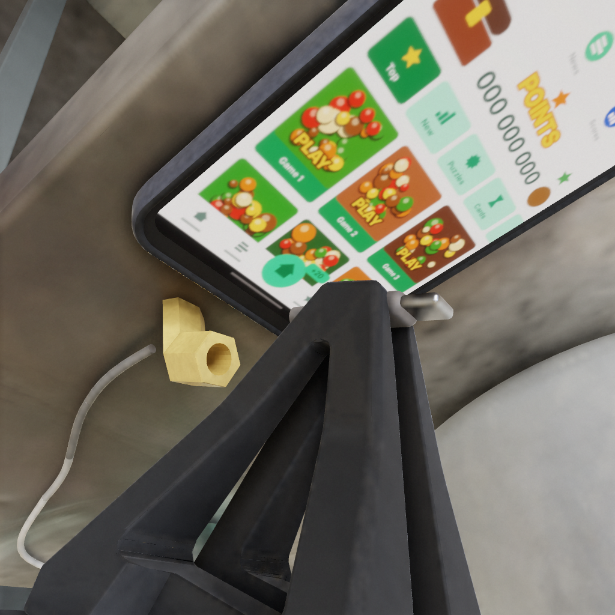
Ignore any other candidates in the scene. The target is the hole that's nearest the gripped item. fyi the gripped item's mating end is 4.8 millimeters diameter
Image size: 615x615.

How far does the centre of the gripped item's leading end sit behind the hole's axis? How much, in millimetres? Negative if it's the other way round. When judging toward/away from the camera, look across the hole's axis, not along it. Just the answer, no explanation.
+1.4

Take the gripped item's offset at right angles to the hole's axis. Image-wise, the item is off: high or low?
High

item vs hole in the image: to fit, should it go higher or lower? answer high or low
low
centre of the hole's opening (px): (219, 359)
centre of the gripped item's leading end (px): (295, 317)
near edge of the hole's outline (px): (206, 360)
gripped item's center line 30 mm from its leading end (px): (412, 308)
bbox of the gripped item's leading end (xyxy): [289, 307, 302, 327]
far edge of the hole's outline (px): (231, 358)
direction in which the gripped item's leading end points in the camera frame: [-0.77, 0.07, 0.63]
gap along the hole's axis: 25.9 mm
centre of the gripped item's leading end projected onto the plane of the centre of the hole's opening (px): (222, 322)
